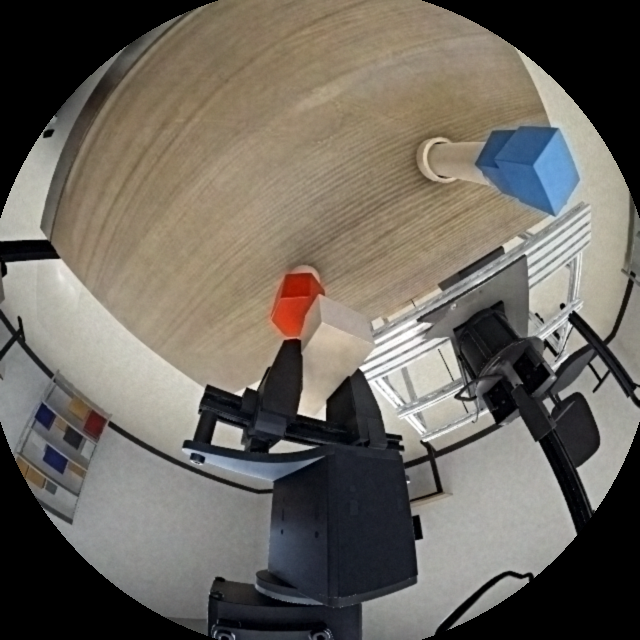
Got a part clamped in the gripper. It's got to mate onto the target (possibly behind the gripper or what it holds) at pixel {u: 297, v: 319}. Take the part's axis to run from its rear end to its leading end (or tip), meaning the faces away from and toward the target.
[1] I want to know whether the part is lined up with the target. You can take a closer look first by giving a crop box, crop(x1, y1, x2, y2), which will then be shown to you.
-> crop(240, 240, 440, 440)
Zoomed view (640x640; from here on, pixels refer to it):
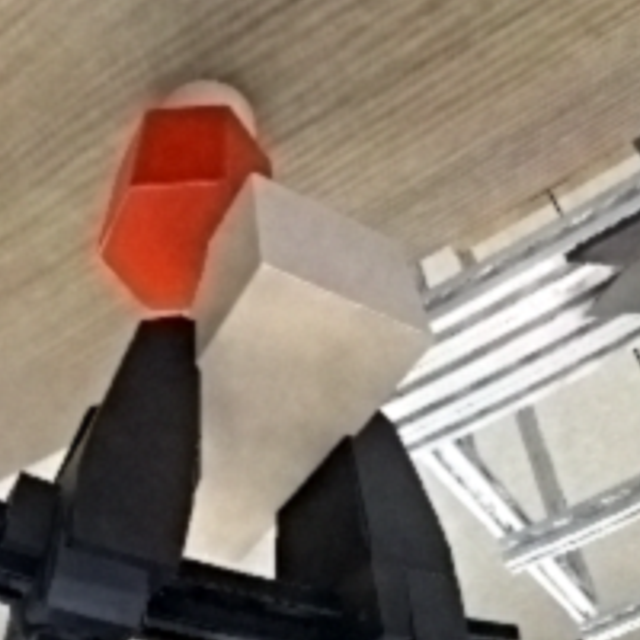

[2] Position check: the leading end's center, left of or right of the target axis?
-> Right

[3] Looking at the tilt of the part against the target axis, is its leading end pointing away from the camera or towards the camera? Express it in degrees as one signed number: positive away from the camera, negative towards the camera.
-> 4.9

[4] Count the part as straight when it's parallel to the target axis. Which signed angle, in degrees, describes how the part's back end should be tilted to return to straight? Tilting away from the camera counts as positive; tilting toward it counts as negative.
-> +4.9°

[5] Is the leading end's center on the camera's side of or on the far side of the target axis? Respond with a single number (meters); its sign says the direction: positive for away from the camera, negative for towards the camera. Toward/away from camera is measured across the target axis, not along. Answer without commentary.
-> -0.011

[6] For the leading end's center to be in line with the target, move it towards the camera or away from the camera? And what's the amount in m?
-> Away, 0.011 m

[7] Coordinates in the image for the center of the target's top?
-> [185, 253]

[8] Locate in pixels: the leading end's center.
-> [240, 336]

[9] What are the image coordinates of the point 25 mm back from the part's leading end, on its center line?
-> [245, 431]

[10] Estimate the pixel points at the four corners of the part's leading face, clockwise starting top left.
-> [251, 169], [398, 239], [232, 459], [106, 415]

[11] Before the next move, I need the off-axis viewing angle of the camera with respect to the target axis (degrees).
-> 37.2 degrees

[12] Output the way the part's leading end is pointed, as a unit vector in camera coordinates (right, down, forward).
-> [-0.05, -0.54, 0.84]

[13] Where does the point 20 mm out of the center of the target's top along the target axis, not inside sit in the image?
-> [180, 308]

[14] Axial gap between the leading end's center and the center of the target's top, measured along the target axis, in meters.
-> 0.040 m

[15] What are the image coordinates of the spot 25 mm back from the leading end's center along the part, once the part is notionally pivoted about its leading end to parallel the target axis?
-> [241, 439]

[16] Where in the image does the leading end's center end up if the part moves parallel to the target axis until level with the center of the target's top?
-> [239, 217]

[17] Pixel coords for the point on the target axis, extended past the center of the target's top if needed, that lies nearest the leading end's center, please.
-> [174, 374]
